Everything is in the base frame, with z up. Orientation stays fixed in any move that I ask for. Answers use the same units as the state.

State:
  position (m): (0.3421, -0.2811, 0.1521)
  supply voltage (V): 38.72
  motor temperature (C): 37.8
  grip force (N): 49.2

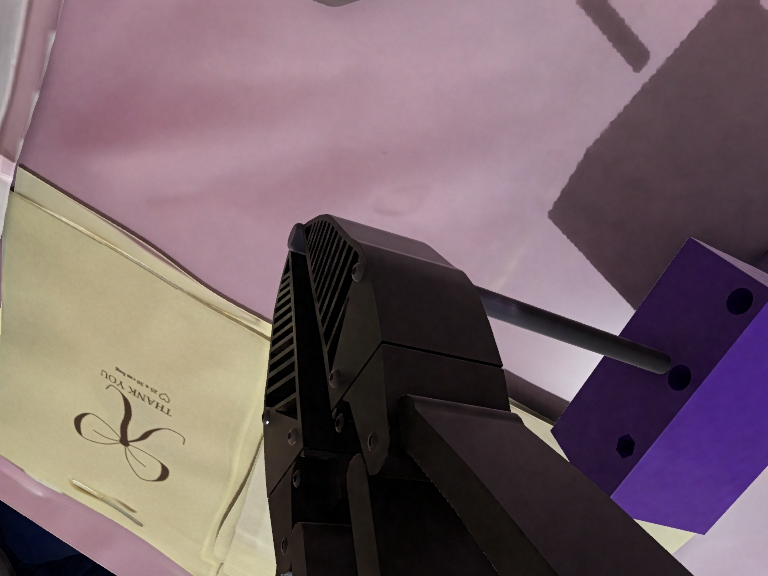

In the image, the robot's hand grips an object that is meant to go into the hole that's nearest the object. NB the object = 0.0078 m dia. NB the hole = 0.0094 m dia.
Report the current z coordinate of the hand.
0.1521 m
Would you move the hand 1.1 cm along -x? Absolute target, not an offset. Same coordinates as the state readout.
(0.3311, -0.2811, 0.1521)
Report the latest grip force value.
49.2 N
